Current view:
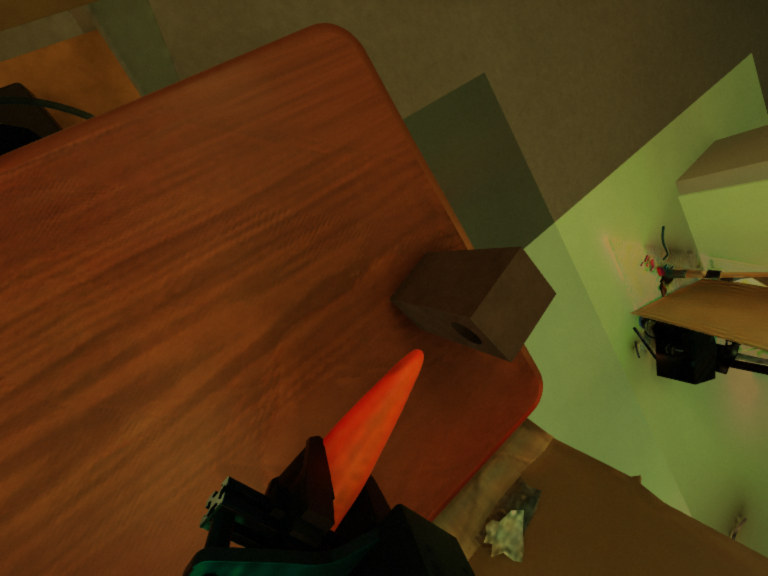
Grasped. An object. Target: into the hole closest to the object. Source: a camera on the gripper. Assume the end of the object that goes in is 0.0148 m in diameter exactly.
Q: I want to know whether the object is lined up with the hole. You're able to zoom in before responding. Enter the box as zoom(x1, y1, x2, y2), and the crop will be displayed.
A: zoom(340, 240, 540, 440)
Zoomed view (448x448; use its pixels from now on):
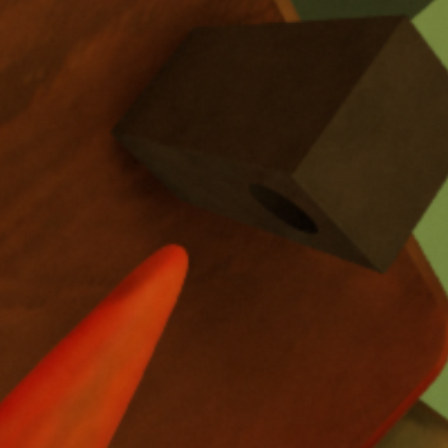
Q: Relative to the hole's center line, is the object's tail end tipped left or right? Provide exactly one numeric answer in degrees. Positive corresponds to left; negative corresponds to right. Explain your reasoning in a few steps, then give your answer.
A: Leading end at (182, 247)
30 mm back along its center line: (101, 358)
If it were straight, that would be at (100, 358)
The difference has a component of 1.2 px right
At about 4.72 px/mm, that's 1.2 / 4.72 = 0.3 mm
Its tail end leans asin(0.3 / 30) = 1° that way, so its leading end points left
So: -1
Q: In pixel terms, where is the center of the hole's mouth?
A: (282, 208)
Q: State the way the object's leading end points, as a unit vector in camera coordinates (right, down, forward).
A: [0.61, -0.76, 0.24]
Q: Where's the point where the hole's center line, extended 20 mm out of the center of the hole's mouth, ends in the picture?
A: (232, 279)
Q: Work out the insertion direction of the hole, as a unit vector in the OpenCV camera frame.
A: [0.61, -0.76, 0.22]
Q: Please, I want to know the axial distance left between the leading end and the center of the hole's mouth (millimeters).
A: 21.2
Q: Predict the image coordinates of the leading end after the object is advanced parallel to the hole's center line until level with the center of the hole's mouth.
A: (235, 174)
